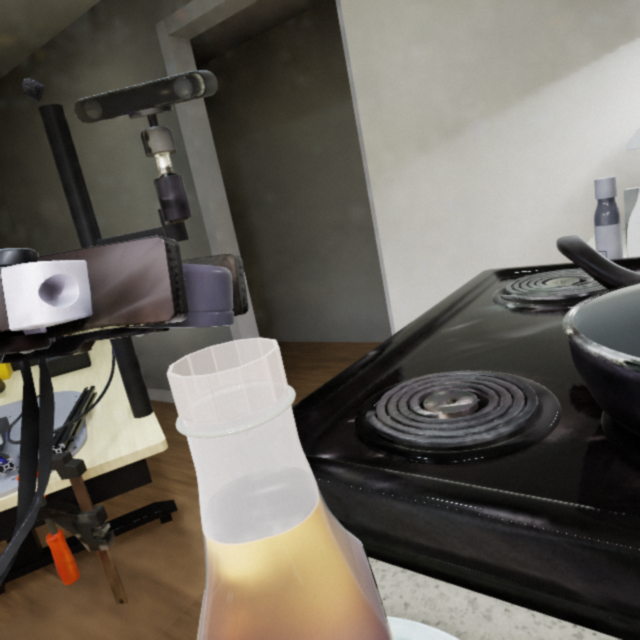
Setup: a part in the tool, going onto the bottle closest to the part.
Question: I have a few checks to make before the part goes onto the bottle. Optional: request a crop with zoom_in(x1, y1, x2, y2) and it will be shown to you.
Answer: zoom_in(30, 240, 350, 560)
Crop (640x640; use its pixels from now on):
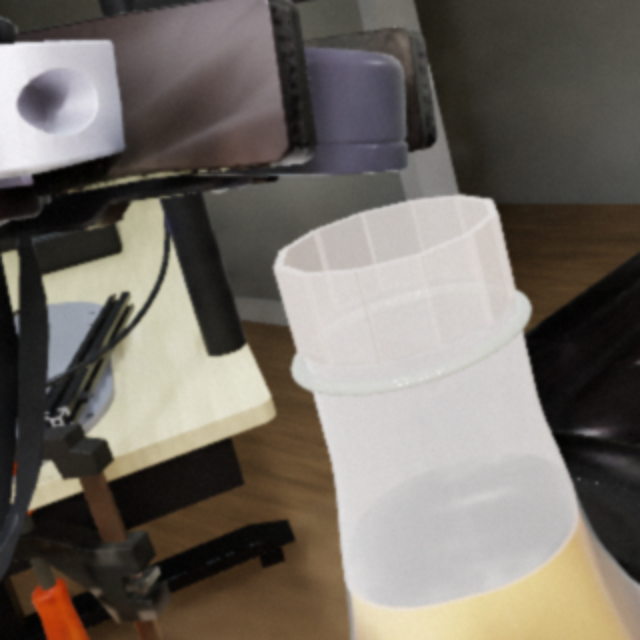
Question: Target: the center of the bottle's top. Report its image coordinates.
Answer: (387, 232)
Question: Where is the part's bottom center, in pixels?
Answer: (273, 167)
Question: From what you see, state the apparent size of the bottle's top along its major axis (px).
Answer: 229 px
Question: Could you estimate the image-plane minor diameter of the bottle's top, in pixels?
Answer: 57 px
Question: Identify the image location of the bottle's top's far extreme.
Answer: (376, 208)
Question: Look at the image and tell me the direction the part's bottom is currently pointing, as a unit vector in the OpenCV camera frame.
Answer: [-0.02, 1.00, 0.05]
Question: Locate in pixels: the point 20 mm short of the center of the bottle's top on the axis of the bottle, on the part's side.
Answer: (356, 109)
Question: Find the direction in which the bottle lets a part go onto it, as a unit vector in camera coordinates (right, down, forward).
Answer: [0.19, 0.95, 0.23]
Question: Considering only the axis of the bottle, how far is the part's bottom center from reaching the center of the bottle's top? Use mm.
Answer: 14 mm
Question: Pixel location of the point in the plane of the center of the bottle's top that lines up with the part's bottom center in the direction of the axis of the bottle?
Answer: (296, 249)
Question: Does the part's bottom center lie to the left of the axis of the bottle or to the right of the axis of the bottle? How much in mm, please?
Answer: left, 14 mm
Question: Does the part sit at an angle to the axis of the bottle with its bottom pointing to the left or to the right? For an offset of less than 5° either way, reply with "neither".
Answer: left
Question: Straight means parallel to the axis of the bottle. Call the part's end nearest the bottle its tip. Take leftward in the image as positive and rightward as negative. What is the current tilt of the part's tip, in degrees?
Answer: 15°
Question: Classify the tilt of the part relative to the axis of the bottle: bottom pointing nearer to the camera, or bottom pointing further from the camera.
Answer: nearer
